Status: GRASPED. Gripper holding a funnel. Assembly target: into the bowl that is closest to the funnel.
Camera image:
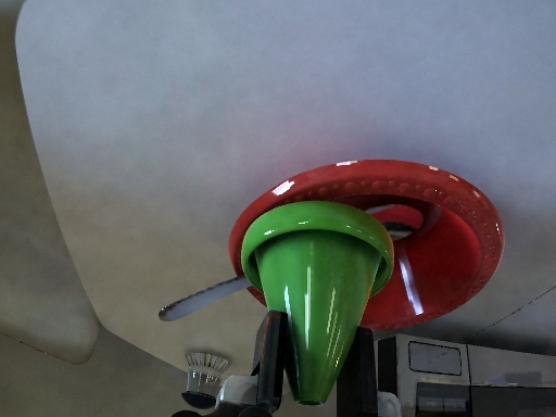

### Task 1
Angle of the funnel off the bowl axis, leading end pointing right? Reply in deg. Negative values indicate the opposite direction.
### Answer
-1

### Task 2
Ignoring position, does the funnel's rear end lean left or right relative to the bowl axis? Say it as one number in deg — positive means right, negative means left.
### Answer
1

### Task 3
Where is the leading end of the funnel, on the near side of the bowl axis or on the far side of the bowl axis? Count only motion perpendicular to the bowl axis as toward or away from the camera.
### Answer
near side

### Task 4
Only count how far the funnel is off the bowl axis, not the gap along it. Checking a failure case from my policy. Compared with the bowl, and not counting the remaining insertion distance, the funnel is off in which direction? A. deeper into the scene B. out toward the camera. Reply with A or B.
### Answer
B

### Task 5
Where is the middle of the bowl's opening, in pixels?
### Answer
(367, 280)

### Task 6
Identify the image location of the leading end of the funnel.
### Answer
(318, 252)

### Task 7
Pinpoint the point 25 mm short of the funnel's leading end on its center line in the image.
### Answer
(316, 299)

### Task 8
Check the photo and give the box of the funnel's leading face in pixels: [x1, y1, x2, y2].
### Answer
[243, 198, 392, 289]

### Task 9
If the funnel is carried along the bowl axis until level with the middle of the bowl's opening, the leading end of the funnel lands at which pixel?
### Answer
(318, 248)

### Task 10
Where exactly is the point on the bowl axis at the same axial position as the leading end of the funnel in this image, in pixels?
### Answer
(367, 283)

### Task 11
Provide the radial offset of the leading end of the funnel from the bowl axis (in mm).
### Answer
37
